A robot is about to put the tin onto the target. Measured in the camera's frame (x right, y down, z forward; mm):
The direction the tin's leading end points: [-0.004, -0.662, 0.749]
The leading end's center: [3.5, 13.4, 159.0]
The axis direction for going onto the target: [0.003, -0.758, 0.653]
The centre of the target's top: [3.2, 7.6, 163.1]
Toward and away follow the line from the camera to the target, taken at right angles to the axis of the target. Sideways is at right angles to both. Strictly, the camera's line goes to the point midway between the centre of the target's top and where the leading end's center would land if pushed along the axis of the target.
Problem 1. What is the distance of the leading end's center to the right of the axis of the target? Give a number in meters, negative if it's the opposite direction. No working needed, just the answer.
0.000

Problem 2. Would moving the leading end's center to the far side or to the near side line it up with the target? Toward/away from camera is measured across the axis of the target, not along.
near side

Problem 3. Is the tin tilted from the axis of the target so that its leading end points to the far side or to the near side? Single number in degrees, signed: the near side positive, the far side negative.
-8

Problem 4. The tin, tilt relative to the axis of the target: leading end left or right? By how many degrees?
1° left
